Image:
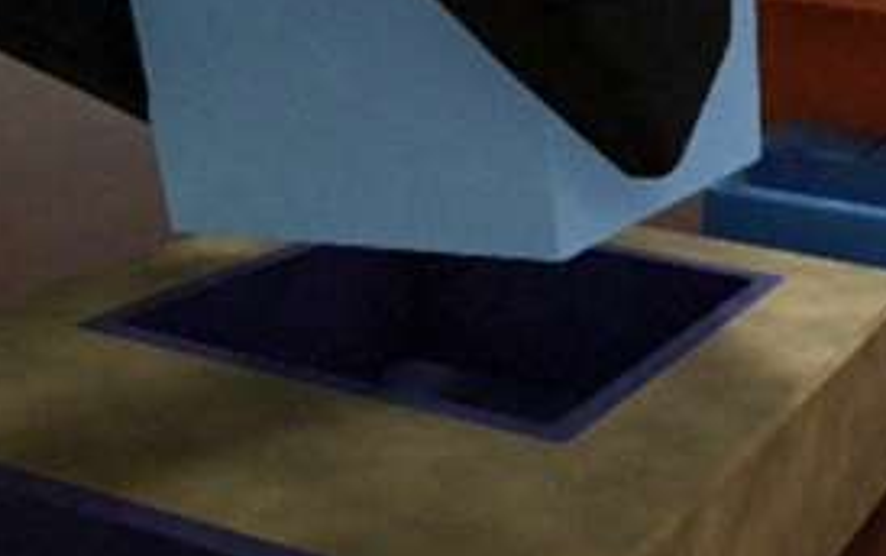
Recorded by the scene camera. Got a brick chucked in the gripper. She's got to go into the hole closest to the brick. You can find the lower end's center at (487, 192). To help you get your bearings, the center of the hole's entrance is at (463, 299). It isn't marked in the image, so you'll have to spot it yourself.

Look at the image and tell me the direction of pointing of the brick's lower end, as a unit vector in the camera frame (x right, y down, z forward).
[0.04, 0.93, 0.37]
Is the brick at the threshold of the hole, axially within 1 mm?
No
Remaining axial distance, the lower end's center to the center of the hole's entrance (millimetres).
9 mm
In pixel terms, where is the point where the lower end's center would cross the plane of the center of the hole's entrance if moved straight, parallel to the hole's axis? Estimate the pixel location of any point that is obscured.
(487, 301)
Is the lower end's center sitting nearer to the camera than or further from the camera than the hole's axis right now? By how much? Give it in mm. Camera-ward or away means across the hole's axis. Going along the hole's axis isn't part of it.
0 mm
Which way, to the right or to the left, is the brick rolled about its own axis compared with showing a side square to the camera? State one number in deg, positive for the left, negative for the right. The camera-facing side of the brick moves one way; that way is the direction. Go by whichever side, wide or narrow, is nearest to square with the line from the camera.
35
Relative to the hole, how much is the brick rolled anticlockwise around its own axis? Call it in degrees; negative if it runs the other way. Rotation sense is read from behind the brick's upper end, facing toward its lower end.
-1
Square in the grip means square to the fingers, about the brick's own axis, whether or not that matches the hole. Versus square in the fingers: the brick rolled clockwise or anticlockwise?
Clockwise
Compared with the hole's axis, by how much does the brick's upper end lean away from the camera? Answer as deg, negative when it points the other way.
3
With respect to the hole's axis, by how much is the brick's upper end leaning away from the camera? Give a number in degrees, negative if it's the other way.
3
